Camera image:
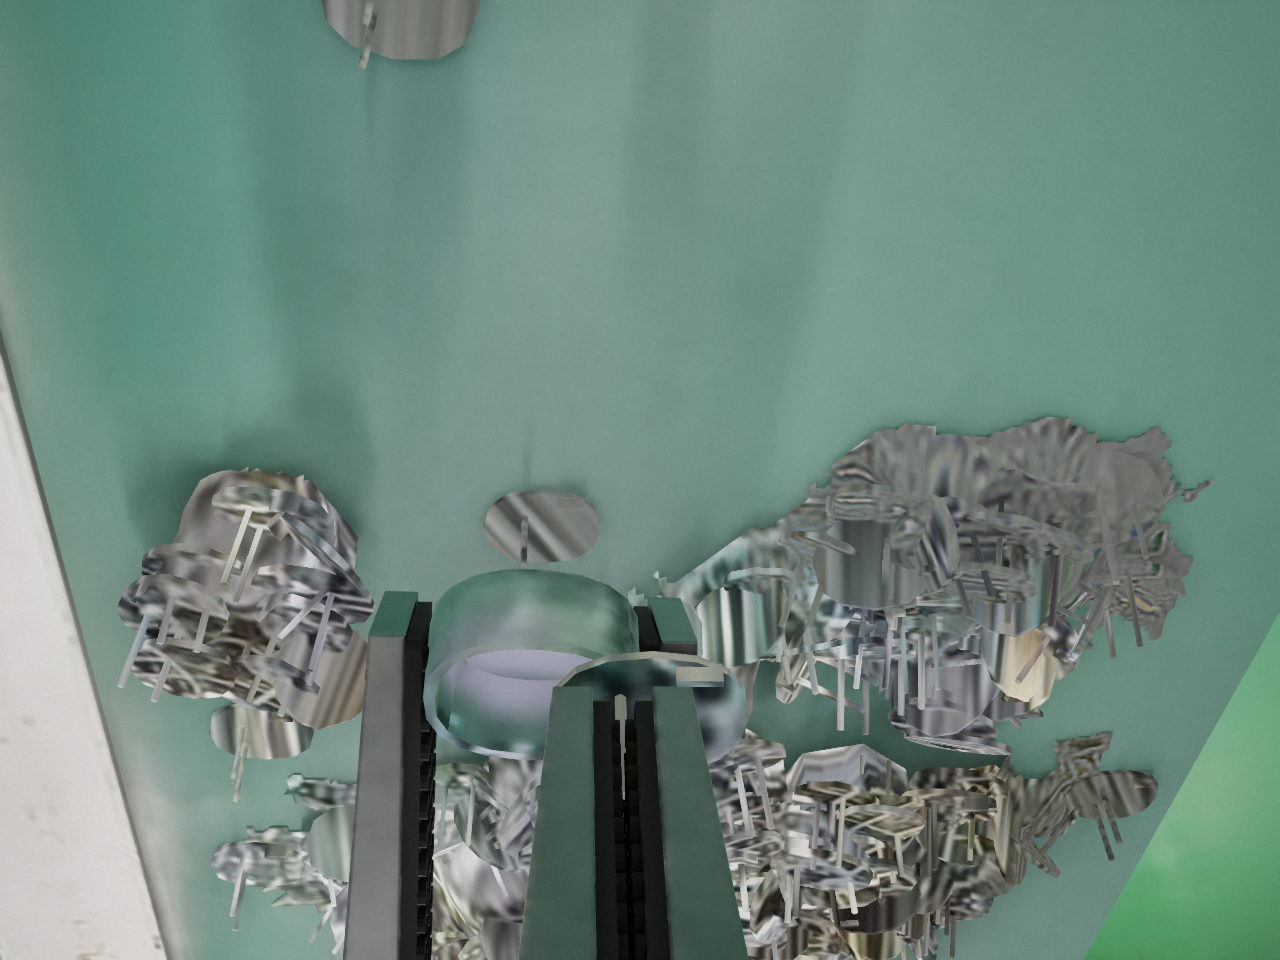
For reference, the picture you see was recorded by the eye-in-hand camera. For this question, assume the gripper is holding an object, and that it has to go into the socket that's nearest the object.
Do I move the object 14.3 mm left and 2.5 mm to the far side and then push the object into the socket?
No. Tilt the object's rear end 5° to the far side, pivoting on its leading end. Then make that move, and guide it straight in.
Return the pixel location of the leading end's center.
(649, 710)
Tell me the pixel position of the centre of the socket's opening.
(532, 703)
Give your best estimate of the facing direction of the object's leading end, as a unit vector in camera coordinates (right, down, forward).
[-0.03, -0.61, 0.79]
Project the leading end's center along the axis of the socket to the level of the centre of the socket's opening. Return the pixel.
(647, 687)
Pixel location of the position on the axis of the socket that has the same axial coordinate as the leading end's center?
(532, 726)
